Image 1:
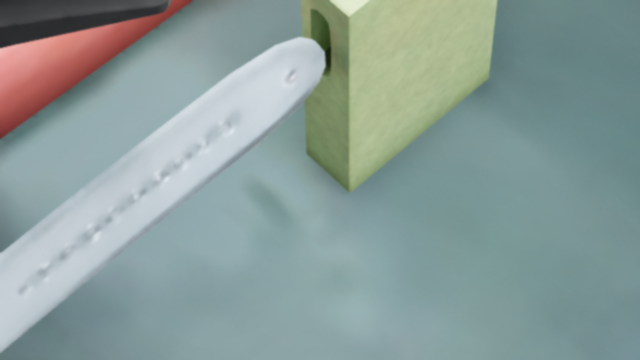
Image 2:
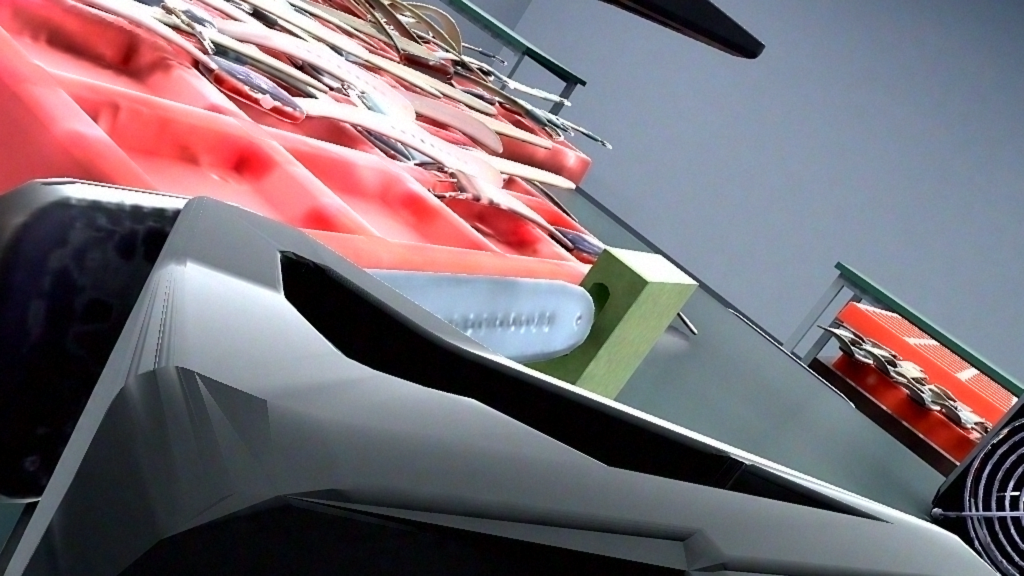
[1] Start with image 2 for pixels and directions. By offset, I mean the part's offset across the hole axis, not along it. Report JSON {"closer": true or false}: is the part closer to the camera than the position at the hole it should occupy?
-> {"closer": true}
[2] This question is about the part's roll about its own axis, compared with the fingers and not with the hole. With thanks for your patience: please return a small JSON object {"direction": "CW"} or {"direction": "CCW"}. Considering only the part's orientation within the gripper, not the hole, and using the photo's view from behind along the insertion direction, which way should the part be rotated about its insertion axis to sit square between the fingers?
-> {"direction": "CW"}
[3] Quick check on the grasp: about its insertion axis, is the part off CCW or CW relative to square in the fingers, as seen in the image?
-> CCW
